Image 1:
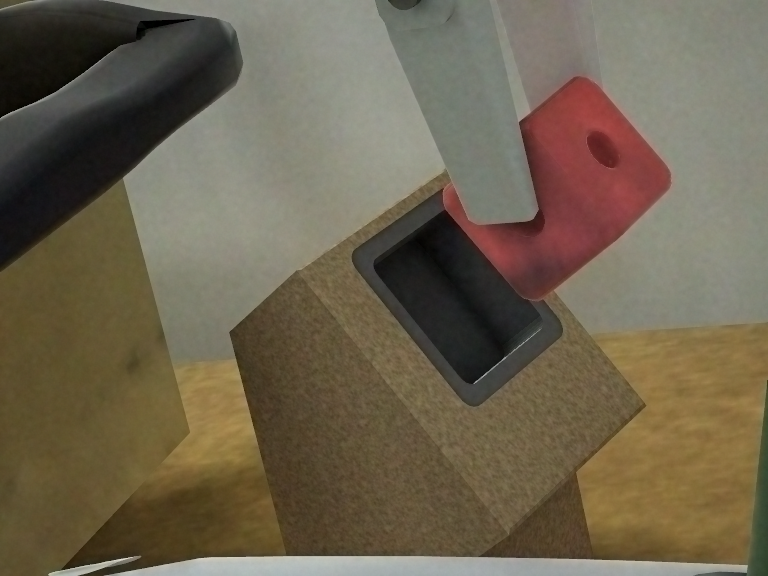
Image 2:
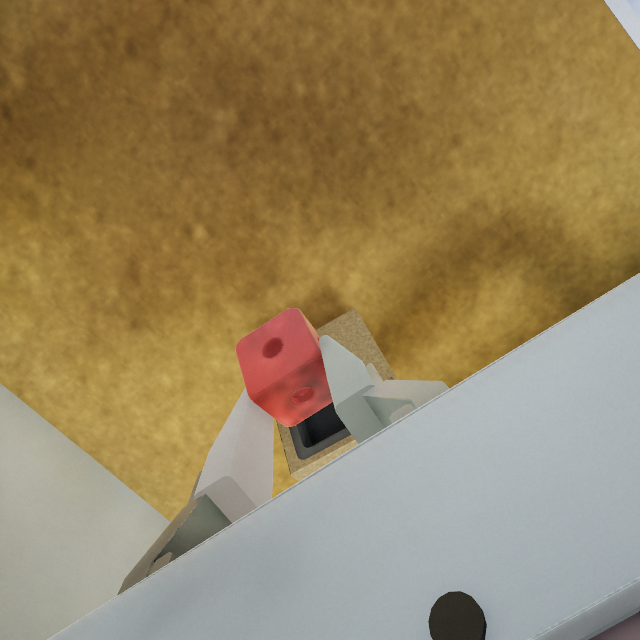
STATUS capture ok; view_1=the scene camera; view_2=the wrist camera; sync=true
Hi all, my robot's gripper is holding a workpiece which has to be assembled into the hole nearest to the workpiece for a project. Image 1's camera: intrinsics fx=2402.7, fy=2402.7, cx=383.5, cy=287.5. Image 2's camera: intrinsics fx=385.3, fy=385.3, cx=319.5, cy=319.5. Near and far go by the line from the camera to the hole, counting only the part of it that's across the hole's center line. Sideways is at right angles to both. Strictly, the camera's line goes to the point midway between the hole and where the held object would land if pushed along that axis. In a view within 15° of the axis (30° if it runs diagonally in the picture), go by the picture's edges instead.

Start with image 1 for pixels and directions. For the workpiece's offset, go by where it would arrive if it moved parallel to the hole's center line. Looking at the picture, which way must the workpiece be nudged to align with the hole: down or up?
Down
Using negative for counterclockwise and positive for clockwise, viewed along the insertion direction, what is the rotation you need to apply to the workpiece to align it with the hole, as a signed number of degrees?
+3°
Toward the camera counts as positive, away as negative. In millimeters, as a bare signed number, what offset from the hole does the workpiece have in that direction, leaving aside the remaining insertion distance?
0.8
